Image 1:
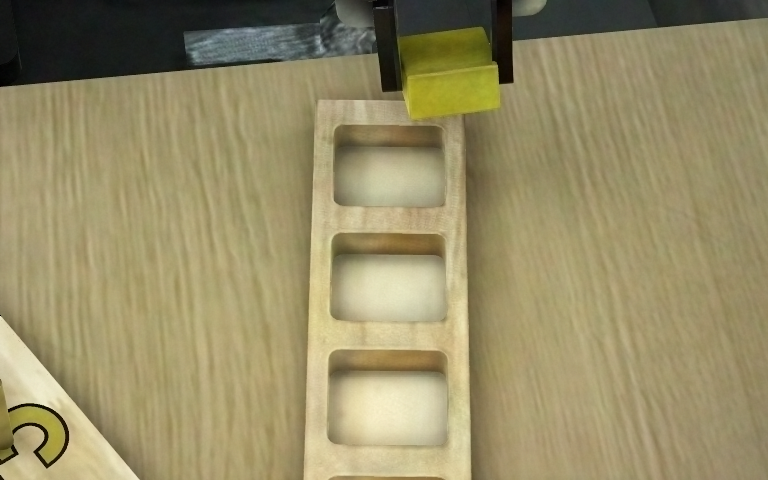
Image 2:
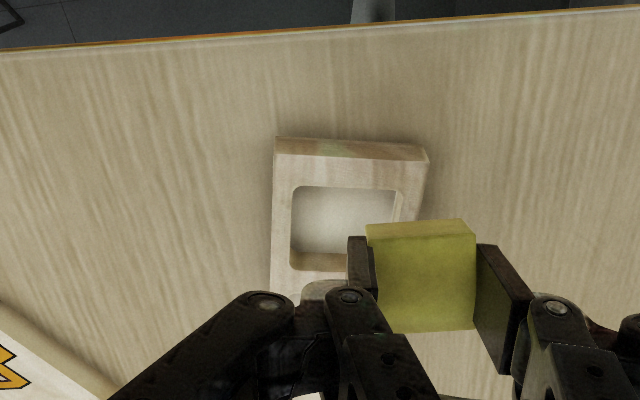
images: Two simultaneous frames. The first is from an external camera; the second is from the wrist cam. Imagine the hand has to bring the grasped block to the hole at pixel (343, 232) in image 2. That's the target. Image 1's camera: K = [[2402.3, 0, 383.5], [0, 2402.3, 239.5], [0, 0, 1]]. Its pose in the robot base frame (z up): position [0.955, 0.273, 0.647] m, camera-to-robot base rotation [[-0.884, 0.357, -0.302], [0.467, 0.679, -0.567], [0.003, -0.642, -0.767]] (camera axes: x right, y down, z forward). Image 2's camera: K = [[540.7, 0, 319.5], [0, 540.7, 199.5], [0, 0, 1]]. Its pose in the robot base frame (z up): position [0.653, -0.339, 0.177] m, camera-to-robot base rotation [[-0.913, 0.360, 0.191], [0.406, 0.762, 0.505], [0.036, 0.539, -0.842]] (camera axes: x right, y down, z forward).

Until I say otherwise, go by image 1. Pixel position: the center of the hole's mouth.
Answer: (389, 164)
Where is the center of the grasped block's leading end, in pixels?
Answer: (448, 95)
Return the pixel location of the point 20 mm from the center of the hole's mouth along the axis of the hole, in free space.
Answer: (389, 126)
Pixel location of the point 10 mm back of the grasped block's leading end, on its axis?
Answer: (447, 69)
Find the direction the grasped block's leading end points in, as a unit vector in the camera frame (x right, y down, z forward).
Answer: [0.08, 0.85, 0.53]
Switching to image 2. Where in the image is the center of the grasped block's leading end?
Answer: (414, 265)
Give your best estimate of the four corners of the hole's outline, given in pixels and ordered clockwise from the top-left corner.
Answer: (292, 185), (404, 191), (388, 274), (287, 270)
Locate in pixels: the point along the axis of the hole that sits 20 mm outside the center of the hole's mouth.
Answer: (347, 267)
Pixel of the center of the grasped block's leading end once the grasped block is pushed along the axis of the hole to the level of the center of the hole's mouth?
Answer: (401, 217)
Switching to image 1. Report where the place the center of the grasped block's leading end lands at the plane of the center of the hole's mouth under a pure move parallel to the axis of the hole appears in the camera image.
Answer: (447, 148)
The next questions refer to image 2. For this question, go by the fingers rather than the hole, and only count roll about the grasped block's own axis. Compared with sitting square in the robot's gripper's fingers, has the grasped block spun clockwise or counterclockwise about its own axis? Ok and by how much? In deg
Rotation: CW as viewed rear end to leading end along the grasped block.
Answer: counterclockwise, 7°
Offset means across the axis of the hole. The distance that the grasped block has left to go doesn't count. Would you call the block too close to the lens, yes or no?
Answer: Yes
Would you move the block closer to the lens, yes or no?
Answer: No
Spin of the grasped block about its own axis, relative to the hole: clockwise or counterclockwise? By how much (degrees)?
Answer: counterclockwise, 9°
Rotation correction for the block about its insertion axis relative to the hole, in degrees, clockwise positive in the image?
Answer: +9
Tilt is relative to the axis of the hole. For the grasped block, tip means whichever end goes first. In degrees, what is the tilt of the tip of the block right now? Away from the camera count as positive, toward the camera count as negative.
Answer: +19°
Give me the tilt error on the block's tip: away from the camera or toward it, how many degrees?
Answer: Away from the camera, 19°
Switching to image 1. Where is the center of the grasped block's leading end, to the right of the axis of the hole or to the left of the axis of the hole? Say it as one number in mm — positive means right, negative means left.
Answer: 20.4
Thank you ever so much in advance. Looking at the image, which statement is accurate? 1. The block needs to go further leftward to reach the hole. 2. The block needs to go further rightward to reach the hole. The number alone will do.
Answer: 1
